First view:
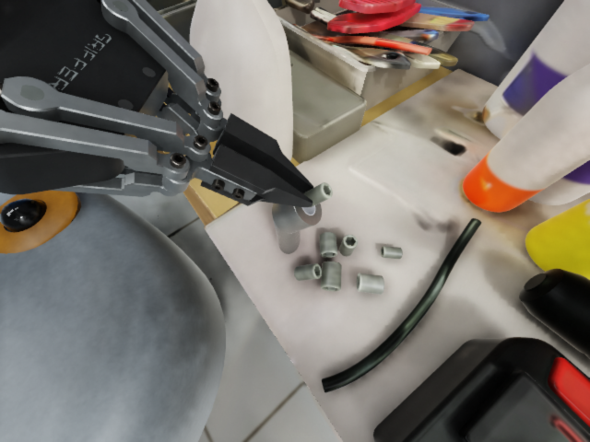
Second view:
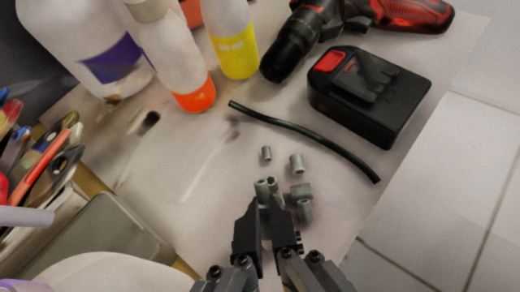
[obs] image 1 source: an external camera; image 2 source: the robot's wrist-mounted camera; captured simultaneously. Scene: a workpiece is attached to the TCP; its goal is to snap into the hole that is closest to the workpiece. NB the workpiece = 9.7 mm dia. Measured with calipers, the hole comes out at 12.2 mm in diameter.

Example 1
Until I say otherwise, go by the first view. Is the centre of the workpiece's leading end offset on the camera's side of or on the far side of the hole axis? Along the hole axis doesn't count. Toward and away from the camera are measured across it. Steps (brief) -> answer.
The first view: leading end at (307, 200), hole at (308, 205)
The second view: leading end at (264, 201), hole at (264, 204)
Let g be the gap along the axis, d the offset away from the first view's camera, and s the offset downward in the first view
s ≈ -3.4 mm
In the first view it looks 0.9 mm out along the axis: 0.78 g + 0.62 d + 0.01 s = 0.9
In the second view it looks 0.1 mm across the axis (right is positive): -0.63 d + 0.78 s = 0.1
Solving: g = 4.7 mm, d = -4.4 mm
=> camera's side
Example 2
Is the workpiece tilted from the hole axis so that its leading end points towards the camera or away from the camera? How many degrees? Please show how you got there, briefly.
If it were straight, the workpiece would be seen about 52° from end-on
It's seen about 50° from end-on
Its tail end leans 52 - 50 = 2° towards the camera, so its leading end points away from the camera
=> away, 2°
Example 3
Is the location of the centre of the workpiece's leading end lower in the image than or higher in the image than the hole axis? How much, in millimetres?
higher, 3.4 mm
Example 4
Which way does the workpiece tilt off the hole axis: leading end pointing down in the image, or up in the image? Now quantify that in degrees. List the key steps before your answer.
Leading end at (307, 200)
10 mm back along its center line: (319, 194)
If it were straight, that would be at (319, 194)
The difference has a component of 0.3 px up in the image
At about 1.7 px/mm, that's 0.3 / 1.7 = 0.2 mm
Its tail end leans asin(0.2 / 10) = 1° that way, so its leading end points down in the image
=> down, 1°
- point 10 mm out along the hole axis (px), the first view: (320, 200)
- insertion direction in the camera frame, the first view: [-0.67, 0.28, 0.68]
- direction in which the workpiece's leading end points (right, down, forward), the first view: [-0.64, 0.29, 0.71]
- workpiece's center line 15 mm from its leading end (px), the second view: (260, 183)
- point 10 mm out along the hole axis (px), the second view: (262, 191)
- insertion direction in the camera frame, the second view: [0.20, 0.94, 0.27]
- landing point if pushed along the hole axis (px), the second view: (265, 207)
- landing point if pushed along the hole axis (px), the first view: (302, 202)
